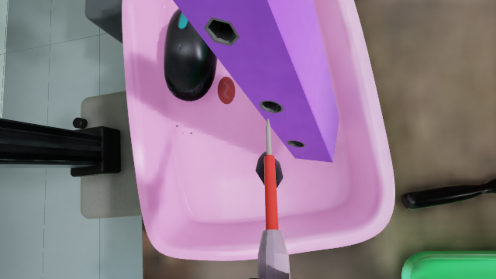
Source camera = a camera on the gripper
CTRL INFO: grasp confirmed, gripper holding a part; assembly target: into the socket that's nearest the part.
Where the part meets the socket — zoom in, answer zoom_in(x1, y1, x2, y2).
zoom_in(220, 70, 320, 170)
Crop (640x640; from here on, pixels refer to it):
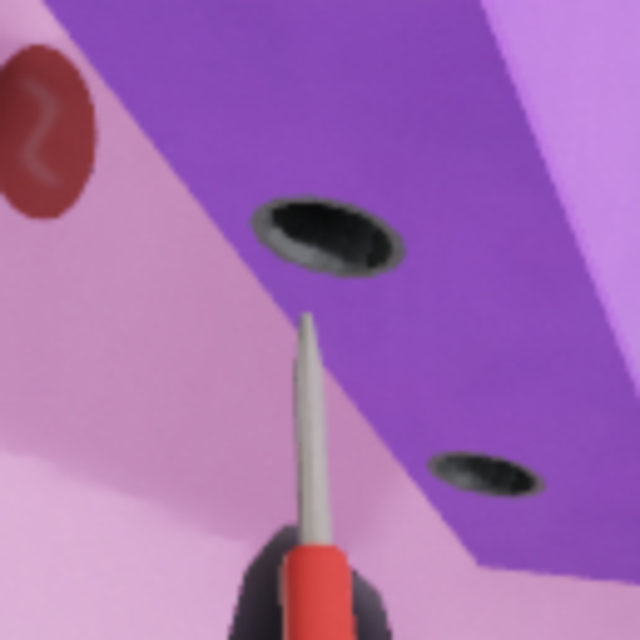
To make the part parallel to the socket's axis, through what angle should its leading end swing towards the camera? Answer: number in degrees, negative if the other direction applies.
16
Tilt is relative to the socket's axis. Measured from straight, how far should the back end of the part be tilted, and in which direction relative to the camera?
16°, away from the camera
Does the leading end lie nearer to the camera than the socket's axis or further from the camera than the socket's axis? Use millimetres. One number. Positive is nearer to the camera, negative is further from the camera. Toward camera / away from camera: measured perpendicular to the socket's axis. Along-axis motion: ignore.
-3.2
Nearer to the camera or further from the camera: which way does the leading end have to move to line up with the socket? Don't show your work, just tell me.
nearer
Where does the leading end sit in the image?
(306, 316)
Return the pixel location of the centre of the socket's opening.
(327, 238)
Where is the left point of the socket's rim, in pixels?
(262, 222)
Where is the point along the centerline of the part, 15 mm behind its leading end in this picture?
(312, 475)
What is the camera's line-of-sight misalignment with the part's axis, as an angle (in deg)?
50
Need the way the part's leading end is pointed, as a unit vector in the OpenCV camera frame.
[0.02, -0.82, 0.57]
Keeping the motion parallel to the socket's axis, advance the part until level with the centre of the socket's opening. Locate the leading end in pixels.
(321, 256)
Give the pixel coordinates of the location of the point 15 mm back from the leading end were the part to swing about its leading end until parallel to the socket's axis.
(261, 493)
